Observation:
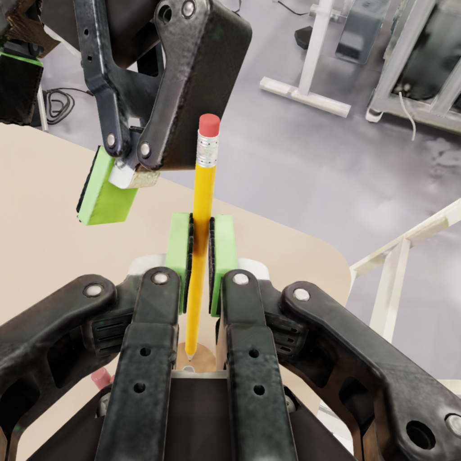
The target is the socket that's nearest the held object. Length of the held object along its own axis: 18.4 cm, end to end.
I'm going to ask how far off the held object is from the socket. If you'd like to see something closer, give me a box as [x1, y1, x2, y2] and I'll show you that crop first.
[140, 290, 240, 390]
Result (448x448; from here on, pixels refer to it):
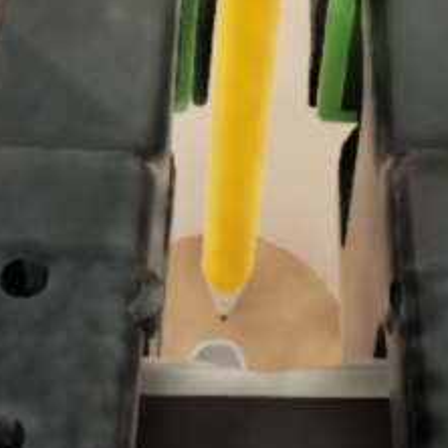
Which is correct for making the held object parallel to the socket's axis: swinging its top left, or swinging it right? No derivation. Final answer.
left
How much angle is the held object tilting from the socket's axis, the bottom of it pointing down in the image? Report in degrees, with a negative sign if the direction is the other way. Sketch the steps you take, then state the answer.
Bottom at [223, 319]
50 mm back along its center line: [236, 158]
If it were straight, that would be at [212, 229]
The difference has a component of 73.3 px up in the image
At about 7.65 px/mm, that's 73.3 / 7.65 = 9.6 mm
Its top leans asin(9.6 / 50) = 11° that way, so its bottom points down in the image
Final answer: 11
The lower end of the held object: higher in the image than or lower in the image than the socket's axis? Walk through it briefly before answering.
Bottom at [223, 319], socket at [215, 370]
Gap along the axis ≈ 3.0 mm
Pushed straight in, it lands at [223, 323]
Its miss has a component of 47.4 px up in the image
Scale that way ≈ 6.76 px/mm
Offset = 47.4 / 6.76 = 7.0 mm
Final answer: higher
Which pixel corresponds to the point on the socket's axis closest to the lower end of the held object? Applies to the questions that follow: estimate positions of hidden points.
[214, 366]
